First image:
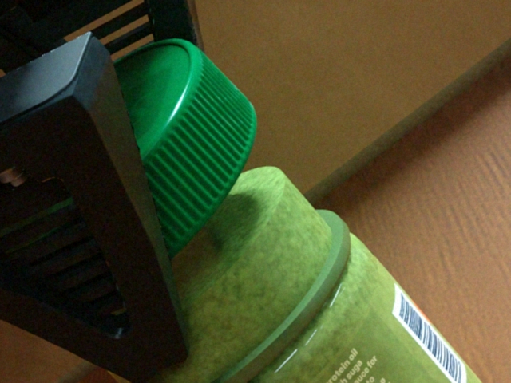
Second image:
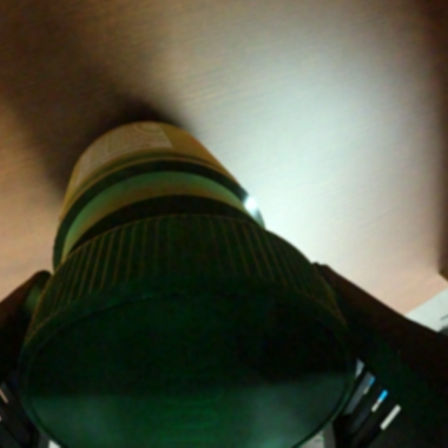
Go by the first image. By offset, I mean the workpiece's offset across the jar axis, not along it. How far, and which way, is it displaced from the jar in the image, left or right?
0.8 mm right
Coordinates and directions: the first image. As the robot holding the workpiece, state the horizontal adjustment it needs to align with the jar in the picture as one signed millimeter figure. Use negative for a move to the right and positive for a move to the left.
+0.8 mm
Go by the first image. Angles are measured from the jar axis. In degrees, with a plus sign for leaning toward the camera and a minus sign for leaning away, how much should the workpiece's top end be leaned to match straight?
-7°
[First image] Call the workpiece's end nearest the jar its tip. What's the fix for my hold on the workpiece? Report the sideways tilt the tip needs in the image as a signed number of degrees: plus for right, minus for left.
-3°
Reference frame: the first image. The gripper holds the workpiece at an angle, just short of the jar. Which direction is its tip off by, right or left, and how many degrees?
Right, 3 degrees
